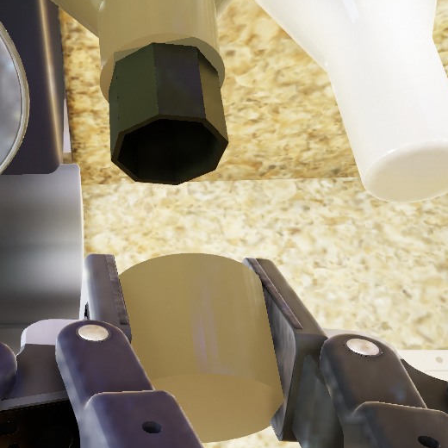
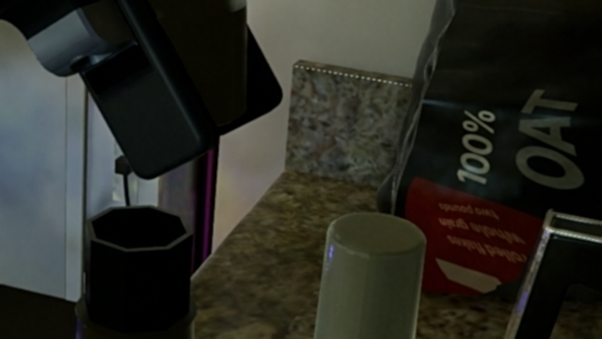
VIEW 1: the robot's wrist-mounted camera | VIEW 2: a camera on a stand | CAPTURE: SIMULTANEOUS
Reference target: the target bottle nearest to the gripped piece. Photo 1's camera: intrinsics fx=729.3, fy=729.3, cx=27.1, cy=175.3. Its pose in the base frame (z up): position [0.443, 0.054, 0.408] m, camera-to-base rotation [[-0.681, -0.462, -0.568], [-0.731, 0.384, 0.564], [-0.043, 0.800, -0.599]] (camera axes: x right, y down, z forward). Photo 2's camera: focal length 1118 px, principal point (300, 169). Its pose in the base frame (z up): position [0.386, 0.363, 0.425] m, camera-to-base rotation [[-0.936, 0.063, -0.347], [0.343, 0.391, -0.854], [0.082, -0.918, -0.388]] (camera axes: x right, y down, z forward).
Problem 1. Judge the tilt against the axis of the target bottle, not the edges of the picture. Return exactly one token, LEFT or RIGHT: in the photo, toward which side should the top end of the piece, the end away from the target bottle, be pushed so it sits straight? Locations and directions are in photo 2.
RIGHT
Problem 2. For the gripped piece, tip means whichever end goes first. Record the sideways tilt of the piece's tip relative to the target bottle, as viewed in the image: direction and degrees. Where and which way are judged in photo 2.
Right, 3°
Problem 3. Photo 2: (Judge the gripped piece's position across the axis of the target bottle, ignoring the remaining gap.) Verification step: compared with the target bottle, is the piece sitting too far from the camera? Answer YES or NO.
NO
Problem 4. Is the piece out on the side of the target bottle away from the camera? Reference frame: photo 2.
No
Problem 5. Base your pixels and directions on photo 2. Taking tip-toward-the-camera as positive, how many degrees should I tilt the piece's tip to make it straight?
-2 degrees
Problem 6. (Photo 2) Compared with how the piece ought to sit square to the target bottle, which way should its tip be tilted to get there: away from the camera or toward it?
Away from the camera
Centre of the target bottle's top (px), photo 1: (168, 151)
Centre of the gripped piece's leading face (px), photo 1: (183, 294)
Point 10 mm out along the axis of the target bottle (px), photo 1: (171, 187)
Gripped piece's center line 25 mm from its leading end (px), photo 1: (196, 409)
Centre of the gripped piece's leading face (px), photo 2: (177, 109)
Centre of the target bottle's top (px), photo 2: (138, 227)
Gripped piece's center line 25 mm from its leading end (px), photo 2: (175, 3)
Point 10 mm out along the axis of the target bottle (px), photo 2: (139, 189)
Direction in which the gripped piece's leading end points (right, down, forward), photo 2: [-0.02, 0.93, 0.36]
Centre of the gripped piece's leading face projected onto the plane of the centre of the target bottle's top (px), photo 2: (172, 232)
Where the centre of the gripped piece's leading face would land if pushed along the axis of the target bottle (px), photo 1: (172, 173)
